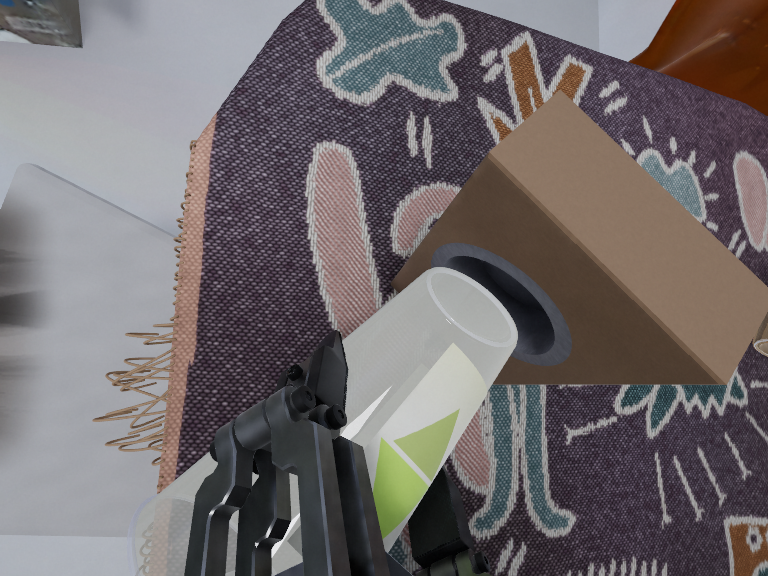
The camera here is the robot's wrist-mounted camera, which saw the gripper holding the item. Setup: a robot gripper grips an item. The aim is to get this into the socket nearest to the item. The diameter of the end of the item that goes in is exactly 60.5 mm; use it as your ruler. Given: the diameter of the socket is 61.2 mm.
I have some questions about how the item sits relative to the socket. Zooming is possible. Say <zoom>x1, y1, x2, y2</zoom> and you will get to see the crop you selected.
<zoom>280, 180, 600, 500</zoom>
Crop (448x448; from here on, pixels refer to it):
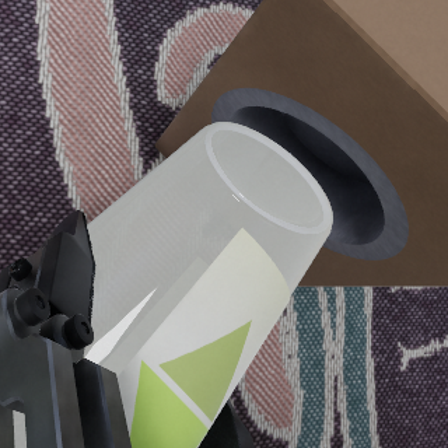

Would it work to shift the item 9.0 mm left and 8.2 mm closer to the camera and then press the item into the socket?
No. That move goes the wrong way. Swing the item's rear end 3.0° left, pivoting on its leading end. Shift the item 9.0 mm right and 8.2 mm closer to the camera. Then push it straight in.

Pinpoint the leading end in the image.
[264, 174]

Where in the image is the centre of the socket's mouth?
[297, 178]

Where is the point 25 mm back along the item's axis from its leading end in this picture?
[220, 226]

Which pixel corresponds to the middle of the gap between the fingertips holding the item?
[136, 281]

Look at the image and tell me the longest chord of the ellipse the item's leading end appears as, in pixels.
155

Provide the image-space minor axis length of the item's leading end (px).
65

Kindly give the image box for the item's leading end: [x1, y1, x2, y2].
[205, 119, 333, 227]

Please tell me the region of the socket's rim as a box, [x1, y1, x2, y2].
[226, 106, 384, 244]

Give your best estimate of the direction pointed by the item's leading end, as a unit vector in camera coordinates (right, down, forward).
[0.66, -0.69, 0.31]

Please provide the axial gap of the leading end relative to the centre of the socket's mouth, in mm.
3.3

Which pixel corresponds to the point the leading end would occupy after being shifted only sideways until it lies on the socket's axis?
[291, 184]

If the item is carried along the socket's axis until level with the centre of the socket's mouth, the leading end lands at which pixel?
[270, 168]
